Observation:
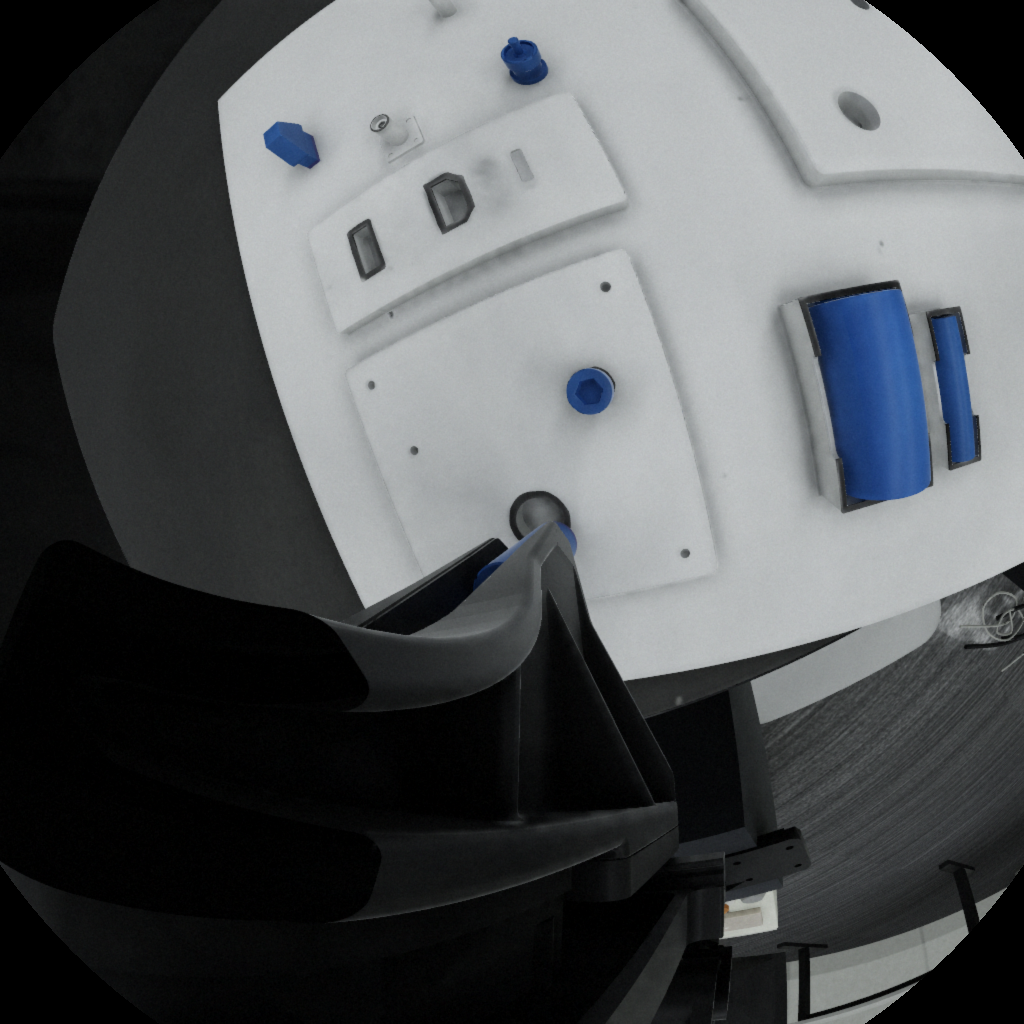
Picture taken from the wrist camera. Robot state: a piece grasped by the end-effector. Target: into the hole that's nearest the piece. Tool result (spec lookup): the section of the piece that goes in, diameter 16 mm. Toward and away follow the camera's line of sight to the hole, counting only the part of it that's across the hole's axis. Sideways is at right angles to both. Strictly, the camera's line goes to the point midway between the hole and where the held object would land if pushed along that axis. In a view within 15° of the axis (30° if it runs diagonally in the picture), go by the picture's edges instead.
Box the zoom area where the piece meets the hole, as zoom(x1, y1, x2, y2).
zoom(490, 470, 620, 600)
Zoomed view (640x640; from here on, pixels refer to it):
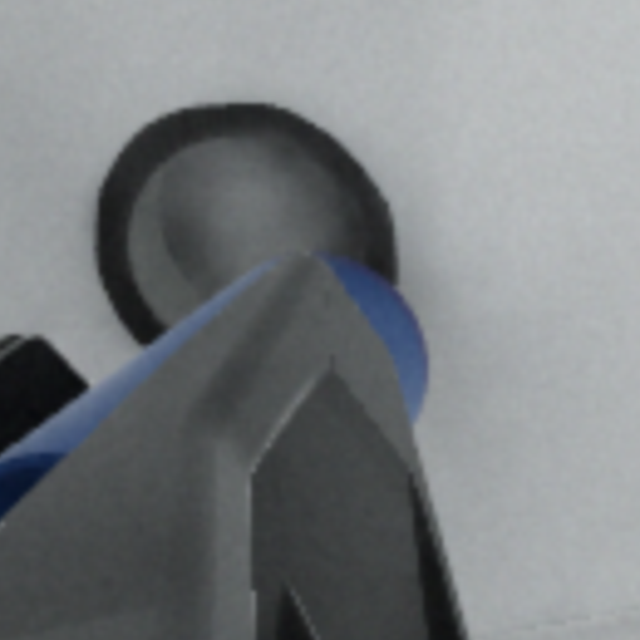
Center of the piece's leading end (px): (318,363)
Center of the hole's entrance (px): (244,252)
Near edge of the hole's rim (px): (302,153)
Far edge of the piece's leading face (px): (261,452)
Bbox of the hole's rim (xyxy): [127, 135, 364, 366]
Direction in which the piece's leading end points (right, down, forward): [0.35, -0.17, 0.92]
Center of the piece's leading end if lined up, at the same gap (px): (235,266)
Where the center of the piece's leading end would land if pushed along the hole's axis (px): (325,347)
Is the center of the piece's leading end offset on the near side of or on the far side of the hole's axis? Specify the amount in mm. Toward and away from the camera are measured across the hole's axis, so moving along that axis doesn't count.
Far side, 3.1 mm
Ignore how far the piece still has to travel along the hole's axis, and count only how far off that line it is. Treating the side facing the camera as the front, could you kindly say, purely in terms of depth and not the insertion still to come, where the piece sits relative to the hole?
Behind it
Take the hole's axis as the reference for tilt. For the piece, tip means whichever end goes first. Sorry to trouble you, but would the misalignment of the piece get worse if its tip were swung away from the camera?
Yes
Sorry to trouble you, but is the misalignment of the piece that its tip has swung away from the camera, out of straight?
Yes
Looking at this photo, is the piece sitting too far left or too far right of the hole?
It's sitting too far right.
